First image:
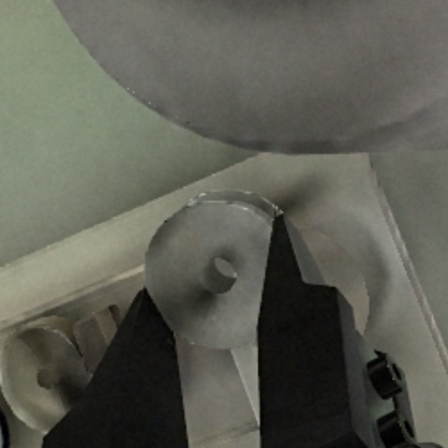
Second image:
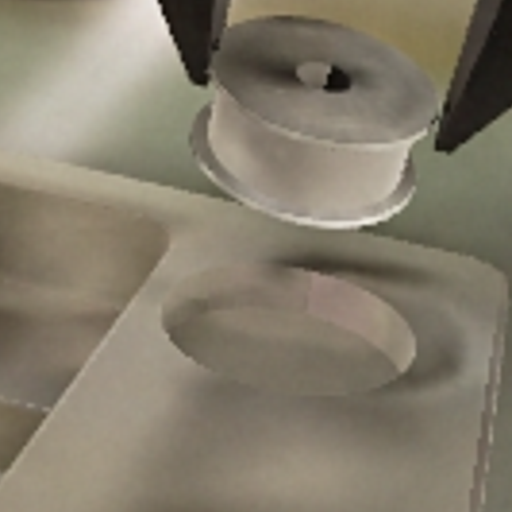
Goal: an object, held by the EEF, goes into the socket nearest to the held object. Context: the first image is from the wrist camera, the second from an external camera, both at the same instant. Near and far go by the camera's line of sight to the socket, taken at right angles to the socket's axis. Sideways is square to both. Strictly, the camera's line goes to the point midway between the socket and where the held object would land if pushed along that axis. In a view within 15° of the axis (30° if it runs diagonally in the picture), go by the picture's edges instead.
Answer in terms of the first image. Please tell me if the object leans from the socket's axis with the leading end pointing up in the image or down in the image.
up
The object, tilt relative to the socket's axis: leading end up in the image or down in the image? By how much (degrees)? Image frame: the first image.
up, 10.8°
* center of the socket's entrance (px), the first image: (298, 301)
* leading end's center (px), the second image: (303, 157)
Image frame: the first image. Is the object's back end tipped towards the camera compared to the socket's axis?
yes
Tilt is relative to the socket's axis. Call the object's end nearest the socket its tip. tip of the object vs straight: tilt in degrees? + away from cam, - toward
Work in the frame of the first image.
+6.2°
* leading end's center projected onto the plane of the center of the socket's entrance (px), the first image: (261, 249)
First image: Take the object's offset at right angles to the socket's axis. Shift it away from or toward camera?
Toward
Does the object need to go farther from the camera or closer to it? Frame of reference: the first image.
Closer to the camera, by 3 mm.
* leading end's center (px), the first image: (231, 259)
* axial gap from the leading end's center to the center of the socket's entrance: 14 mm
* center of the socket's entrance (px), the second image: (288, 324)
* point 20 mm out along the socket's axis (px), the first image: (258, 321)
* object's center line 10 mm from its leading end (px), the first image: (218, 275)
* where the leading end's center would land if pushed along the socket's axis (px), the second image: (283, 273)
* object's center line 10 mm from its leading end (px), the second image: (324, 81)
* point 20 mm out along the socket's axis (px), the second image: (318, 150)
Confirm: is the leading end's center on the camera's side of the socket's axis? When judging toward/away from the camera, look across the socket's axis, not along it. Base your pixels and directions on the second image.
no
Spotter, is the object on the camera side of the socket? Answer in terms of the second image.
No
